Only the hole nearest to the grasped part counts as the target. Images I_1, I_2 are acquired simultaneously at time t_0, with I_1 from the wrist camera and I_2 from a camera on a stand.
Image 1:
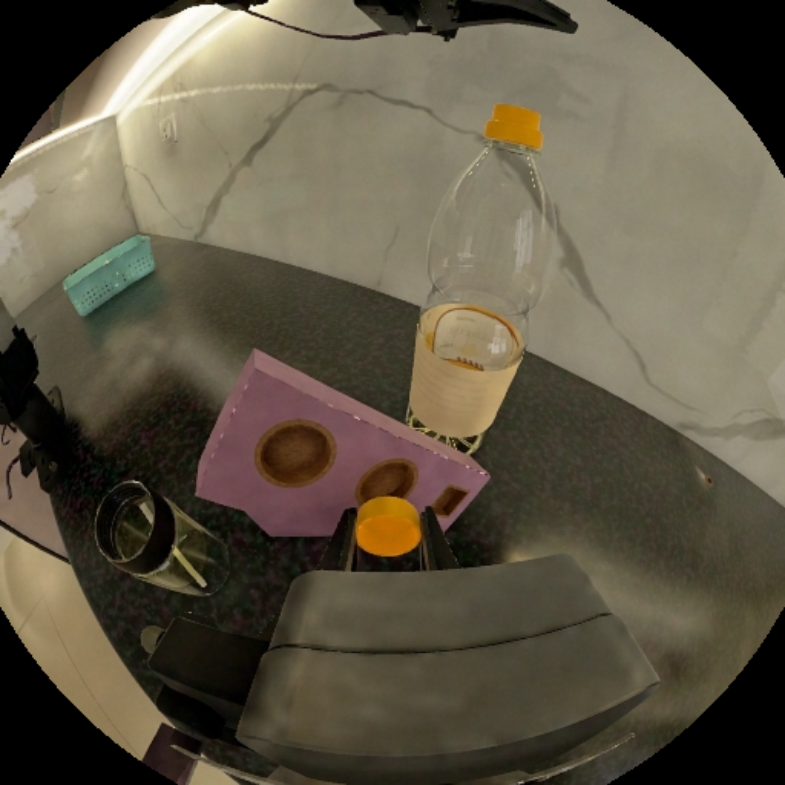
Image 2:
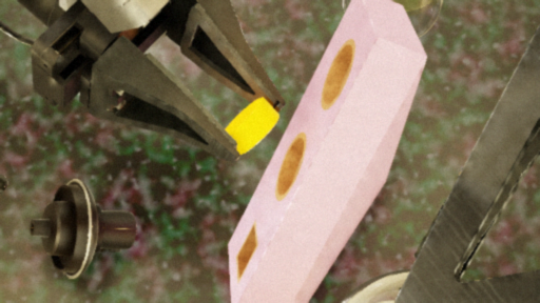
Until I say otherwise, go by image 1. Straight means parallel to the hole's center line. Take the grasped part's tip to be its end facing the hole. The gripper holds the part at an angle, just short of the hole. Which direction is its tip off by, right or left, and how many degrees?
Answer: Right, 22 degrees
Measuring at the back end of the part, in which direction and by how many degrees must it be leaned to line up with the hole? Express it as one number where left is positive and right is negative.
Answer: -22°
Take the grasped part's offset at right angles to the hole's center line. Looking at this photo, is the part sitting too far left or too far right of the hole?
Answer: It's sitting too far left.
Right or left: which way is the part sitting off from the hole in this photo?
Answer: left
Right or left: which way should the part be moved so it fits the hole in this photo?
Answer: right
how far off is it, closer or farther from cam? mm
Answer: closer, 4 mm
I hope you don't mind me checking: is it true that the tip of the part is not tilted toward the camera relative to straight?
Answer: Yes
